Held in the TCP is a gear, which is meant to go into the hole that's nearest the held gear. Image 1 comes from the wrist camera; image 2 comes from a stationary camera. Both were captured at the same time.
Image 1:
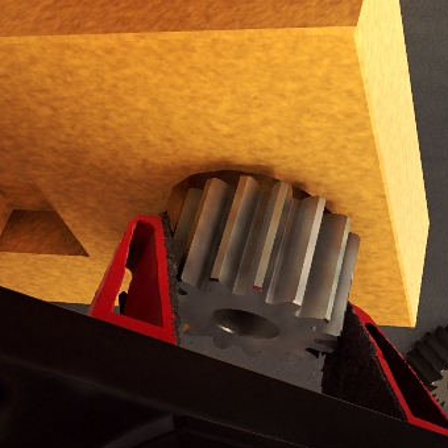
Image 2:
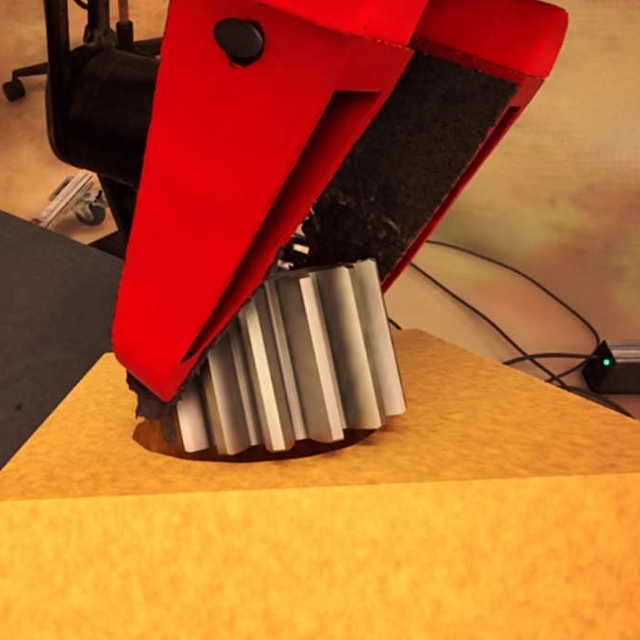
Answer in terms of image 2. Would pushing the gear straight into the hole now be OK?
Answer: Not yet. Swing the gear's rear end 6° right, pivoting on its leading end. Move the gear 6 mm left and 6 mm to the far side. Then slide it straight in.
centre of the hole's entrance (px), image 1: (254, 230)
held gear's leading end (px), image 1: (271, 225)
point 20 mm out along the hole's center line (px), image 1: (233, 300)
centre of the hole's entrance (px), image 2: (249, 424)
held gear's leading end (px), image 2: (280, 418)
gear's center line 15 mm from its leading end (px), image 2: (263, 336)
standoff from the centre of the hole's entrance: 2 mm
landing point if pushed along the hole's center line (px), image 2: (281, 431)
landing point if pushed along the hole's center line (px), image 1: (273, 217)
